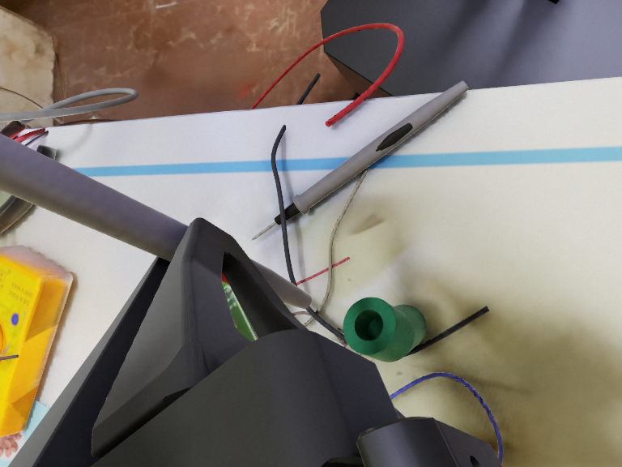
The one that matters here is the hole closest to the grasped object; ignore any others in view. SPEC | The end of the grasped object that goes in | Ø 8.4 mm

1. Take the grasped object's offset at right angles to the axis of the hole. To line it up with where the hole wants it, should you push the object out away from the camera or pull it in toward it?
Pull in

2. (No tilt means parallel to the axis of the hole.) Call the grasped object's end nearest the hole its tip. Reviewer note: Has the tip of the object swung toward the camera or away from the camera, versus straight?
The tip has swung 5° toward the camera.
